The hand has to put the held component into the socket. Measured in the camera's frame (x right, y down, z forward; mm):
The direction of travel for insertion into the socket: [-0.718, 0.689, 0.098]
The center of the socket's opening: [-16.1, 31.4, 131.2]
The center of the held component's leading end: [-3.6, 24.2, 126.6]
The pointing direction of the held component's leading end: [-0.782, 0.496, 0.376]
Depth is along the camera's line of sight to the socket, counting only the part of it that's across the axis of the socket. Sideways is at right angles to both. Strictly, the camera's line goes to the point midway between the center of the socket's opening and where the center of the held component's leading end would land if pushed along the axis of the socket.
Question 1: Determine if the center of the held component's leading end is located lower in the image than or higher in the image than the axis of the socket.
lower
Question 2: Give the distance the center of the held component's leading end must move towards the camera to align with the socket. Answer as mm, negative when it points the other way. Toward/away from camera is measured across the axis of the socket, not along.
-3
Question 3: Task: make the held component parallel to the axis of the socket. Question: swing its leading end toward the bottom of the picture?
yes
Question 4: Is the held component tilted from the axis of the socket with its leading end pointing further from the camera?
yes
